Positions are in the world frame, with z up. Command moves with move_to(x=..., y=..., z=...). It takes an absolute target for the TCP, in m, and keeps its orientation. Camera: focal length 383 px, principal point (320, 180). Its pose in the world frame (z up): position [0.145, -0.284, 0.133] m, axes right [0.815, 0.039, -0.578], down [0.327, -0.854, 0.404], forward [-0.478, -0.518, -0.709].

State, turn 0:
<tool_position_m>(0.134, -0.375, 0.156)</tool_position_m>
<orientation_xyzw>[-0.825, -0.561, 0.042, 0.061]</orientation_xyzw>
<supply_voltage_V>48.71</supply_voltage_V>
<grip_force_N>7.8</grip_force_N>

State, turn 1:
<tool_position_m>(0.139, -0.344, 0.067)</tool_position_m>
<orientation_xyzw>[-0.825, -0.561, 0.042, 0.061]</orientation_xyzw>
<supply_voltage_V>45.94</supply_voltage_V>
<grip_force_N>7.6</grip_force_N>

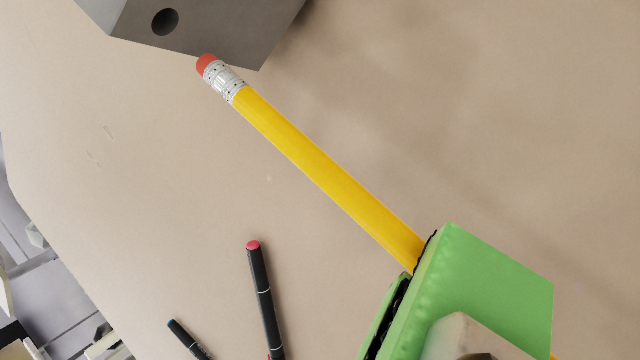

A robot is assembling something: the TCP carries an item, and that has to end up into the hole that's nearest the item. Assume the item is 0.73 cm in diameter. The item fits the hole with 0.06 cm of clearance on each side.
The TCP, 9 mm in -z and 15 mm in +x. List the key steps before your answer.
Now at (0.139, -0.344, 0.067)
Move by (0.015, 0.000, -0.009)
x: 0.139 + 0.015 = 0.154
y: -0.344 + 0.000 = -0.344
z: 0.067 - 0.009 = 0.058
=> move_to(x=0.154, y=-0.344, z=0.058)
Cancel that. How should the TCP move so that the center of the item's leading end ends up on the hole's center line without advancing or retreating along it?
move_to(x=0.141, y=-0.341, z=0.070)
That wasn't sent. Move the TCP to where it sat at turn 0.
move_to(x=0.134, y=-0.375, z=0.156)
